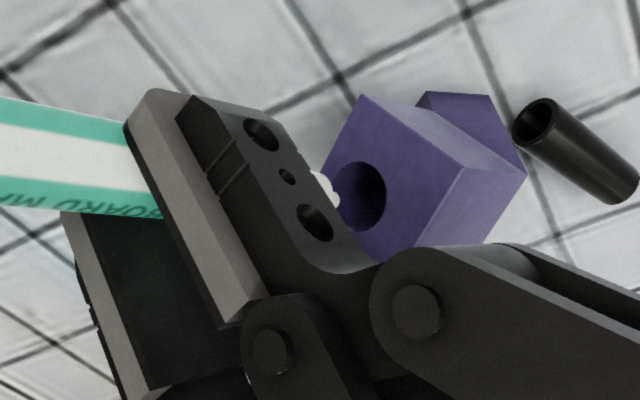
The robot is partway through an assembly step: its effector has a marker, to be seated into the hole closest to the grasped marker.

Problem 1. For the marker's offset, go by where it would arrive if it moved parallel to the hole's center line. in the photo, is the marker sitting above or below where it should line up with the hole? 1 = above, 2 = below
2

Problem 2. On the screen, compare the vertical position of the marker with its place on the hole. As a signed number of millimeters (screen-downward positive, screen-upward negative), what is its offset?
+1.2 mm

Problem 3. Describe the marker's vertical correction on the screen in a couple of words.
Move it up

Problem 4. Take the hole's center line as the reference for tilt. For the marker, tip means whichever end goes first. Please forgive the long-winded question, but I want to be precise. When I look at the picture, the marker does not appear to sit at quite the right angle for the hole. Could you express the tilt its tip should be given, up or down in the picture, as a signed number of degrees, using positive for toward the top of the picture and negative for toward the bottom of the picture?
+4°

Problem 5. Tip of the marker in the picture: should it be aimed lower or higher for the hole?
higher

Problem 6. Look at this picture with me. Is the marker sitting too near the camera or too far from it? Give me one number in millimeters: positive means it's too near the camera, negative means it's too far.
-3.8 mm

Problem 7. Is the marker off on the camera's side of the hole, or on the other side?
the other side
